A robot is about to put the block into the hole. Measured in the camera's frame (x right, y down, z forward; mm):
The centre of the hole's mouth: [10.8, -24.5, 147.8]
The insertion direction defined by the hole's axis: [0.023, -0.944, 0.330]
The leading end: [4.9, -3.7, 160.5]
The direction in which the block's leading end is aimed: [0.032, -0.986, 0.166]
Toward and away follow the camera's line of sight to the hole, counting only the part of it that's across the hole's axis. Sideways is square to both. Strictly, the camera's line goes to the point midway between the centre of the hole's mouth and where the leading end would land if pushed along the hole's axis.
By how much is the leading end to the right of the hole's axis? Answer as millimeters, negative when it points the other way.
-6.5

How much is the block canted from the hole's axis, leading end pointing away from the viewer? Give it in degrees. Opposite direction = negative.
-10

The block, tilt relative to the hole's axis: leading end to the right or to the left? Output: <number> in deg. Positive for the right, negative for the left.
1

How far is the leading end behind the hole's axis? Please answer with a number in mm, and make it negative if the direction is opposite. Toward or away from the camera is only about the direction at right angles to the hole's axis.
18.6
